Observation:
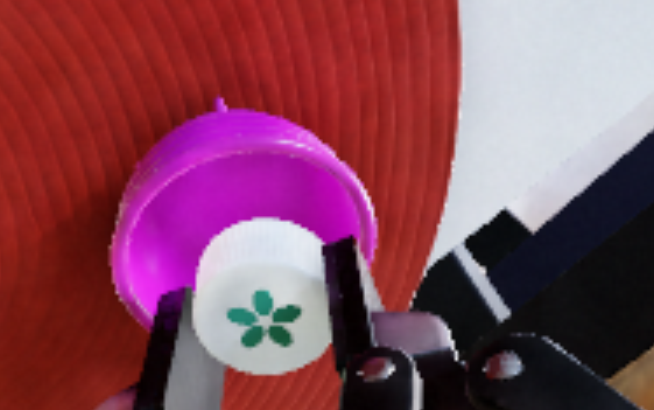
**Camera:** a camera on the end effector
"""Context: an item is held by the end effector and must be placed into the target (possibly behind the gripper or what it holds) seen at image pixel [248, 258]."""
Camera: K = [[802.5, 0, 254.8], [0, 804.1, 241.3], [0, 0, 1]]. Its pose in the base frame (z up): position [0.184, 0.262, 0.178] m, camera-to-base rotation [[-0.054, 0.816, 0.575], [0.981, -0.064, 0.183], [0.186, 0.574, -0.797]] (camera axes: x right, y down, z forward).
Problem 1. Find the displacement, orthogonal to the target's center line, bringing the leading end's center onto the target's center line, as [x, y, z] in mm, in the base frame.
[-0.6, -3.1, 0.0]
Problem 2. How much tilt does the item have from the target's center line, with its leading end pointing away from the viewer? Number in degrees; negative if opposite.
+6
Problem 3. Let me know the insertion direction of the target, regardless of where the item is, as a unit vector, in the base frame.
[0.00, 0.00, -1.00]
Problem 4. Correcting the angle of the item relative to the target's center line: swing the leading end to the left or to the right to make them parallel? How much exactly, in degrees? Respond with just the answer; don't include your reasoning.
11° left
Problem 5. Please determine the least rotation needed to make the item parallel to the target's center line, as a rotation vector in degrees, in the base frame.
[-13, 3, 0]
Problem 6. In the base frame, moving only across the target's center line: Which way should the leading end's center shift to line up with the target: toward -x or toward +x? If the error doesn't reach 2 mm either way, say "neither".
neither
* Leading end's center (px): (266, 275)
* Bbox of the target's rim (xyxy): [126, 153, 363, 348]
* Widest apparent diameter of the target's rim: 241 px
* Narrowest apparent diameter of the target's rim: 190 px
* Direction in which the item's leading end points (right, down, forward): [0.03, -0.53, 0.84]
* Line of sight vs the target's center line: 38°
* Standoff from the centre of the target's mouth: 5.7 mm
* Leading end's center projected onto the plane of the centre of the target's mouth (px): (261, 260)
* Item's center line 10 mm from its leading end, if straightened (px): (276, 305)
